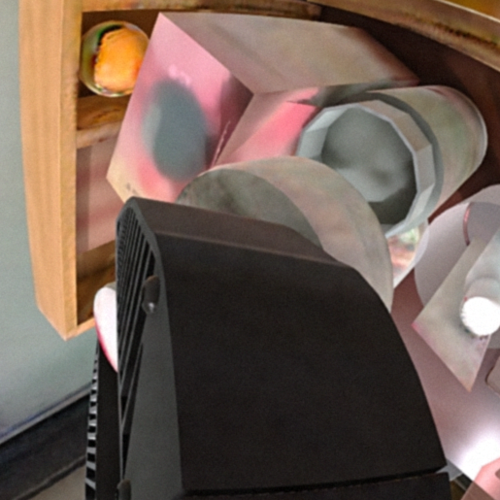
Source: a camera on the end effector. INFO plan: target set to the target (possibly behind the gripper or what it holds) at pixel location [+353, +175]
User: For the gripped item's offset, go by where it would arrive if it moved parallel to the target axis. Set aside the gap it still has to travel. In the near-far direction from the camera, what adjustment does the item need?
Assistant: Move it farther from the camera.

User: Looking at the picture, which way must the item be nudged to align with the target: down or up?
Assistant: Up

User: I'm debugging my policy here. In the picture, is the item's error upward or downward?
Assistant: Downward

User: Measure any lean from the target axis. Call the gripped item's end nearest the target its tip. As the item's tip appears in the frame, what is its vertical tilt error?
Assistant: Tip tilted down
